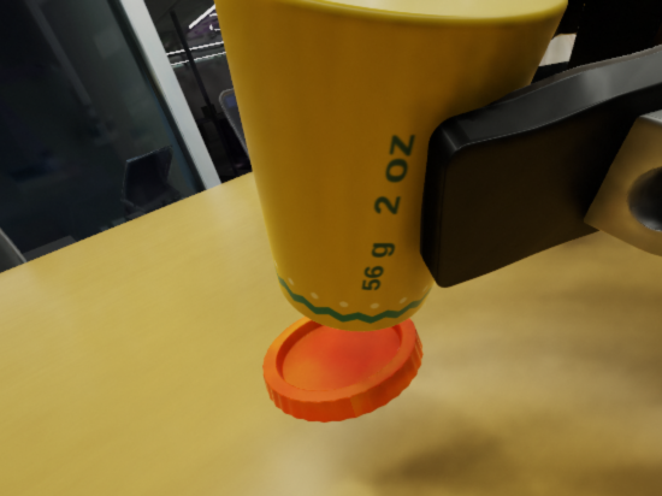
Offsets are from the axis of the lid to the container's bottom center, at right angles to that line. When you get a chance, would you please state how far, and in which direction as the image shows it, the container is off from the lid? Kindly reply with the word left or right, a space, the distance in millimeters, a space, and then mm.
right 9 mm
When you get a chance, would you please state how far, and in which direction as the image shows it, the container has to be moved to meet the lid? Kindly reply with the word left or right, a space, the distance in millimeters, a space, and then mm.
left 9 mm
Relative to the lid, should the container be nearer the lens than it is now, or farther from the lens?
Farther
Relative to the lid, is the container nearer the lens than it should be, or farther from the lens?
Nearer
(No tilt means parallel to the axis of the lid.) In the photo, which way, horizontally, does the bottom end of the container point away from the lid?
Left
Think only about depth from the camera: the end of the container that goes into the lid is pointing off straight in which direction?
Away from the camera
